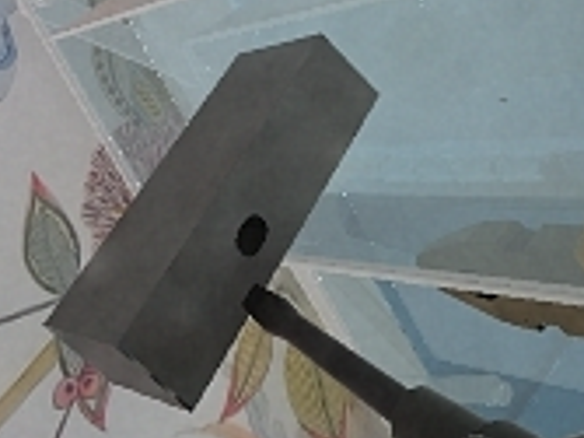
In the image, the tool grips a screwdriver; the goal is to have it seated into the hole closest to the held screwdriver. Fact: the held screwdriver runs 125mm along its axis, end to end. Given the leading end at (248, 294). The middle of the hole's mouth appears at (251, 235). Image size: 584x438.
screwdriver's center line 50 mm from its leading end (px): (421, 422)
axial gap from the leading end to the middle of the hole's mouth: 2 mm
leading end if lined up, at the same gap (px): (258, 235)
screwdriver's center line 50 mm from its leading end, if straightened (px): (465, 326)
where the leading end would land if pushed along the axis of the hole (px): (242, 293)
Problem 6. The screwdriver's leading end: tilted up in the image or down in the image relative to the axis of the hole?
up
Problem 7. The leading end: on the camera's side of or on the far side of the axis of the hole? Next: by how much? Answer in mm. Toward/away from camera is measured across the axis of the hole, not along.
camera's side, 1 mm
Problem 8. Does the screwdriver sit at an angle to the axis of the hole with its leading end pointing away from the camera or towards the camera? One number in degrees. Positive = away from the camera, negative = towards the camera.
+6
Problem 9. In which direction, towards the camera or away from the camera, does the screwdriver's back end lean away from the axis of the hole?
towards
